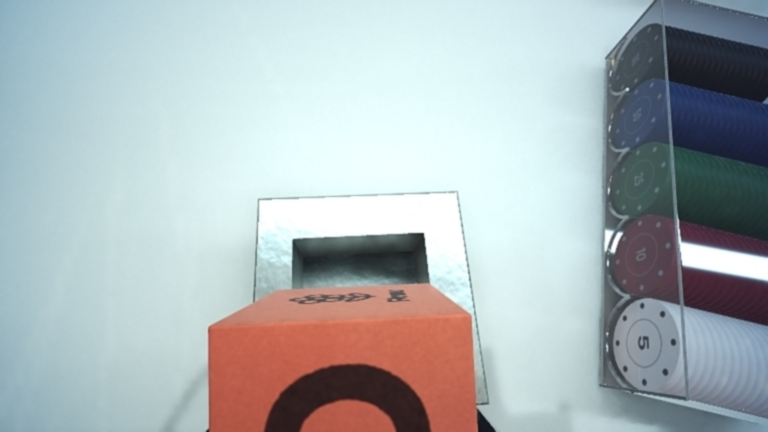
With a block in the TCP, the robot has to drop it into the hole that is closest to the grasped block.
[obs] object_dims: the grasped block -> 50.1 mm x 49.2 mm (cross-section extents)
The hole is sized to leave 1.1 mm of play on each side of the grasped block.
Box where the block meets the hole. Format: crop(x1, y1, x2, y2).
crop(170, 82, 520, 432)
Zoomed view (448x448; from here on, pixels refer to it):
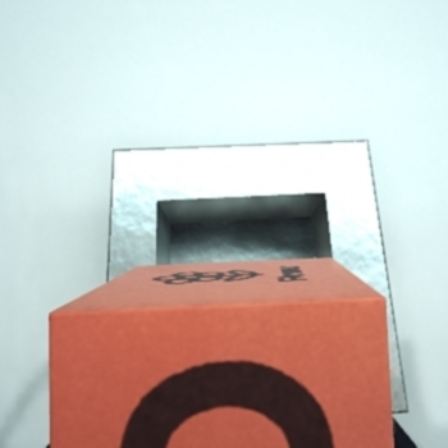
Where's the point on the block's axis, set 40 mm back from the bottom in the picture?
(229, 439)
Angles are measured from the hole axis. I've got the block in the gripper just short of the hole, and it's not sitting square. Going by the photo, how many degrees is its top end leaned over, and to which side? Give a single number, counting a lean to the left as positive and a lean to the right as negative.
2°
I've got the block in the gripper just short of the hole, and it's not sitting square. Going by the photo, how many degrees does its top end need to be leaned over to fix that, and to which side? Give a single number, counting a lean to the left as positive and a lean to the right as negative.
-2°
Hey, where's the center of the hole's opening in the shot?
(246, 280)
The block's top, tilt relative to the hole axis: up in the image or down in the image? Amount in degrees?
Down, 16°
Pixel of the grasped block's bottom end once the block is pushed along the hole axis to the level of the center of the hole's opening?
(238, 358)
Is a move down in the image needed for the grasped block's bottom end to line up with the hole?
No
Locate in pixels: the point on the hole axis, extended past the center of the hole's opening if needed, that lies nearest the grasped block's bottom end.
(247, 275)
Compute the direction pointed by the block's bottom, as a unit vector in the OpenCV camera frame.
[-0.03, 0.07, 1.00]
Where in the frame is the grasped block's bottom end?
(238, 359)
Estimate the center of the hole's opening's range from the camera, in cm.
14.1 cm
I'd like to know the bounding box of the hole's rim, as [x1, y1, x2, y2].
[154, 192, 345, 384]
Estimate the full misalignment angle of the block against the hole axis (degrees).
16°
